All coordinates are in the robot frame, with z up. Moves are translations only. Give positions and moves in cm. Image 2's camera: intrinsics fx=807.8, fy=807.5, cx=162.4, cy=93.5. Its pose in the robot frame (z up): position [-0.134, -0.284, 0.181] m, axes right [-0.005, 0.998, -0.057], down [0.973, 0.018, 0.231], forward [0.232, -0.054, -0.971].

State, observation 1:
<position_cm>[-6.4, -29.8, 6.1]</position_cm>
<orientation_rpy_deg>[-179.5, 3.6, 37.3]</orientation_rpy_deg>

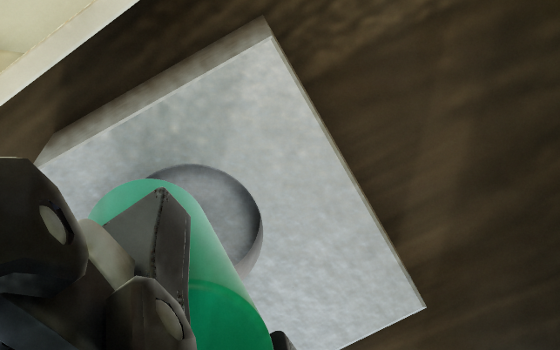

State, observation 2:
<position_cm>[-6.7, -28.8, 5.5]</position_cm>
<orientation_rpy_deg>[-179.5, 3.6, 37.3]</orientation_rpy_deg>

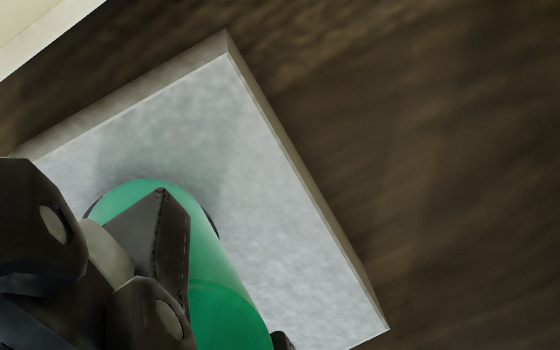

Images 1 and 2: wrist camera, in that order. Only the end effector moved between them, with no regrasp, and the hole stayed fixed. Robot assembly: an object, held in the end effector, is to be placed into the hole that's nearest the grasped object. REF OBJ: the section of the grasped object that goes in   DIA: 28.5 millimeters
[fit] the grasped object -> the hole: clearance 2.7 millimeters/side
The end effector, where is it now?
[-6.7, -28.8, 5.5]
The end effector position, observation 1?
[-6.4, -29.8, 6.1]
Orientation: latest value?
[-179.5, 3.6, 37.3]
